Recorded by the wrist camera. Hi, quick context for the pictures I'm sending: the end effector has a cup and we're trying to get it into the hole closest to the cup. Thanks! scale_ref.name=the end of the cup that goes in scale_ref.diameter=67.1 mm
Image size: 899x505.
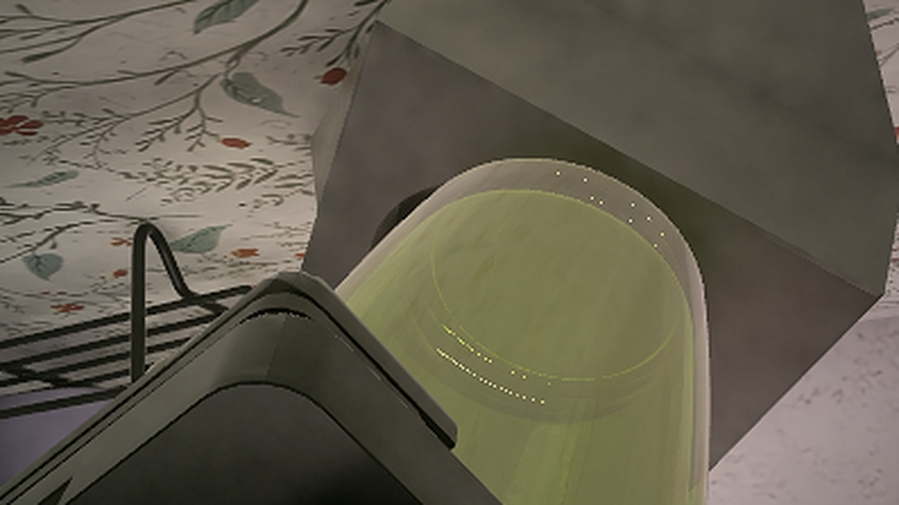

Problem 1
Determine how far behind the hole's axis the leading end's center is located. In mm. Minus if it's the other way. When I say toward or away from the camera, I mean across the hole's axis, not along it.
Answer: -17.9
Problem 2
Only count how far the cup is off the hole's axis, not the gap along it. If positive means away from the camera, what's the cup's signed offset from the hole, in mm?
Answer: -17.9 mm
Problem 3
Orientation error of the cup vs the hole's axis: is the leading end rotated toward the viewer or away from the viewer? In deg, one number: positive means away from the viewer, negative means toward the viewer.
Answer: +3
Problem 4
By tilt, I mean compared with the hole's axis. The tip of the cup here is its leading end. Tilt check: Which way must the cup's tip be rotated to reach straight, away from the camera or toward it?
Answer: The tip must be rotated 3° toward the camera.
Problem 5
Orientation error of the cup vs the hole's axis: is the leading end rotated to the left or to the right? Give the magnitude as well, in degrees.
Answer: 3 deg left
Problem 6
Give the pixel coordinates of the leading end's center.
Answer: (553, 282)
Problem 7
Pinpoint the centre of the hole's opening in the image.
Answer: (510, 312)
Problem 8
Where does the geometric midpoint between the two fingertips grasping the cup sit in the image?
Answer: (474, 494)
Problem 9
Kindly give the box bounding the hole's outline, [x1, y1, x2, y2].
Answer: [368, 182, 664, 422]
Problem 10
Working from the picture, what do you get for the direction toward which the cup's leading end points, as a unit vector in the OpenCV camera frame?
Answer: [0.31, -0.64, 0.70]
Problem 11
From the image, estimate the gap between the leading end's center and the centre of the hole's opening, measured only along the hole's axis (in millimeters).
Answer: 3.8
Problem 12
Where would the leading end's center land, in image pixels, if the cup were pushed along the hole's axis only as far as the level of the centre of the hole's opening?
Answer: (559, 271)
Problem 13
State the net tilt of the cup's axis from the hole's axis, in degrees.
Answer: 5
